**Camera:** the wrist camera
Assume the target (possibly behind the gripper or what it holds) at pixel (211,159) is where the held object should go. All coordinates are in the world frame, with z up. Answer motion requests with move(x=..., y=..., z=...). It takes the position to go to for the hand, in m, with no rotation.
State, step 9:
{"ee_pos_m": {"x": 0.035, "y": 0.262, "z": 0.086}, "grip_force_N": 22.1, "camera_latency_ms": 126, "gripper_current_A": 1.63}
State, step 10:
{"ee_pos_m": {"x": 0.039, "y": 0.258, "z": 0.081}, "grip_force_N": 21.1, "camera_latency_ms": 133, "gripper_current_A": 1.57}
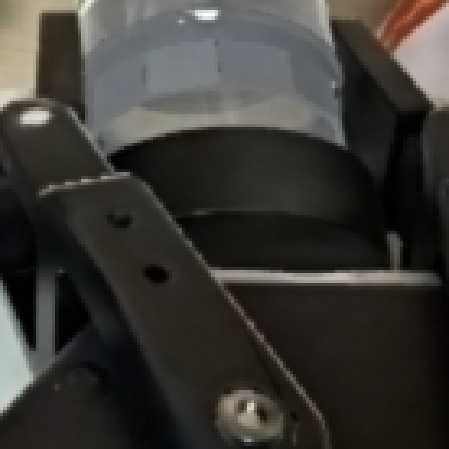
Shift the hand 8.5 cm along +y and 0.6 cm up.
move(x=0.039, y=0.343, z=0.087)

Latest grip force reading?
21.1 N

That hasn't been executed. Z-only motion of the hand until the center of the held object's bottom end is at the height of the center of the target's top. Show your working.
Now at {"x": 0.039, "y": 0.258, "z": 0.081}
Move by {"x": 0.000, "y": 0.000, "z": -0.007}
x: 0.039 + 0.000 = 0.039
y: 0.258 + 0.000 = 0.258
z: 0.081 - 0.007 = 0.074
So: move(x=0.039, y=0.258, z=0.074)
